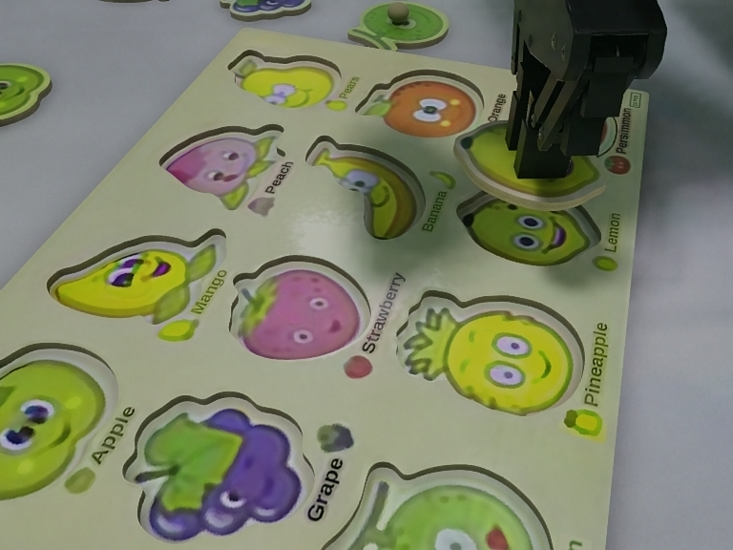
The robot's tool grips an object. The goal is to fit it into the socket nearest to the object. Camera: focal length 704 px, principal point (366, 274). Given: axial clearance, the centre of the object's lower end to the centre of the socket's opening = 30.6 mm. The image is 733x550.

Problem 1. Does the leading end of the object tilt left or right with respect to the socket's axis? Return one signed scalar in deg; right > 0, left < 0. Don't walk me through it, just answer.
-5
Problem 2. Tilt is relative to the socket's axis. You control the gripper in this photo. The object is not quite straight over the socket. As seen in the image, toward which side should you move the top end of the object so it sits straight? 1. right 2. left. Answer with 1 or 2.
2
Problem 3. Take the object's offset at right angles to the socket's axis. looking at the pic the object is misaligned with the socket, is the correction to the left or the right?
to the right
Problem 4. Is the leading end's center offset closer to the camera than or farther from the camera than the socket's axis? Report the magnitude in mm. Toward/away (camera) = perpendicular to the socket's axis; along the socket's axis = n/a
Closer, 4.6 mm
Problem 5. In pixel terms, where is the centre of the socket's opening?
(528, 221)
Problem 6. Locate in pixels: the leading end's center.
(528, 166)
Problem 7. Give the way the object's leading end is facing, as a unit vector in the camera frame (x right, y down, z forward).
[-0.08, 0.68, 0.73]
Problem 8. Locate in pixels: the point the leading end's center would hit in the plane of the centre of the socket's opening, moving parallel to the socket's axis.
(516, 226)
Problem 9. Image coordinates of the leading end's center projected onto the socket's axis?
(541, 161)
